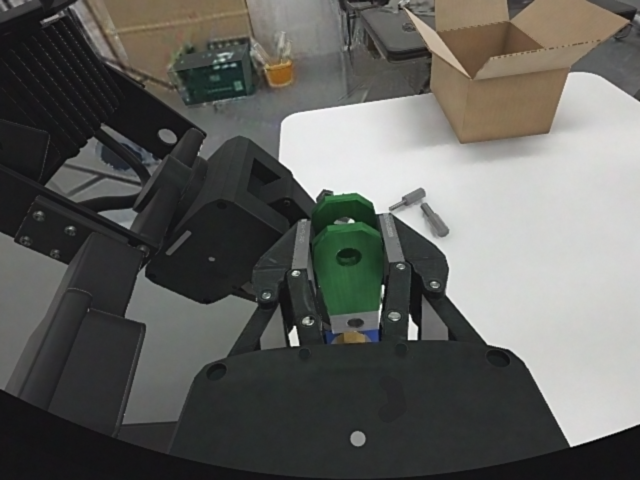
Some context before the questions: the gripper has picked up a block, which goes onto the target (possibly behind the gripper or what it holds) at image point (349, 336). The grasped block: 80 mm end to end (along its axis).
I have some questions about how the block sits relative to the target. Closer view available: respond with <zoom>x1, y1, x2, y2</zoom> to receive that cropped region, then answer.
<zoom>300, 270, 410, 380</zoom>
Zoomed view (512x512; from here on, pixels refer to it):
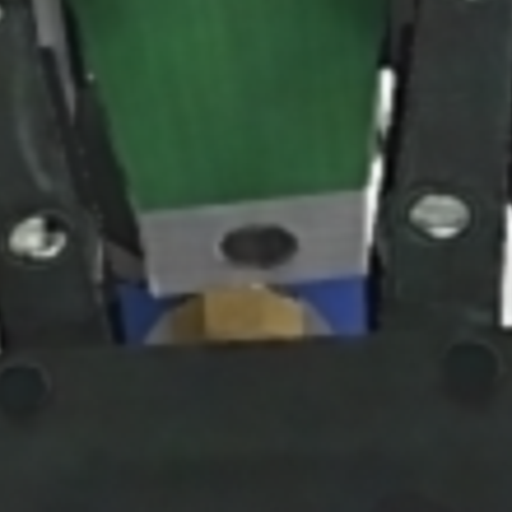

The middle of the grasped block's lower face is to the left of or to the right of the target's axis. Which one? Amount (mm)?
Right, 4.0 mm

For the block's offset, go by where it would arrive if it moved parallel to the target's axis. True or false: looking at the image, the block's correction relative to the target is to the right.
False

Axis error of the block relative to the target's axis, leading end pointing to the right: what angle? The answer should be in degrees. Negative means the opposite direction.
0

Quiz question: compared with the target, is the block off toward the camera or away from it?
Toward it

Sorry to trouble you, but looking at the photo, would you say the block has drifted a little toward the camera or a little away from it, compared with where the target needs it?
toward
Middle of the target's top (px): [232, 310]
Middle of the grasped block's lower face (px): [252, 219]
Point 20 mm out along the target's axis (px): [220, 226]
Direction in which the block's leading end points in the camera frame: [0.12, 0.70, 0.70]
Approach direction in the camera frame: [0.13, 0.71, 0.69]
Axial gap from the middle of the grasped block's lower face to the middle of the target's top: 26.1 mm
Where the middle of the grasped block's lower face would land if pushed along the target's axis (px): [265, 330]
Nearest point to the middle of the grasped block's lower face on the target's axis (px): [216, 199]
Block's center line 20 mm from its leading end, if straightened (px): [240, 120]
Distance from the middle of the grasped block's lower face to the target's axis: 5.4 mm
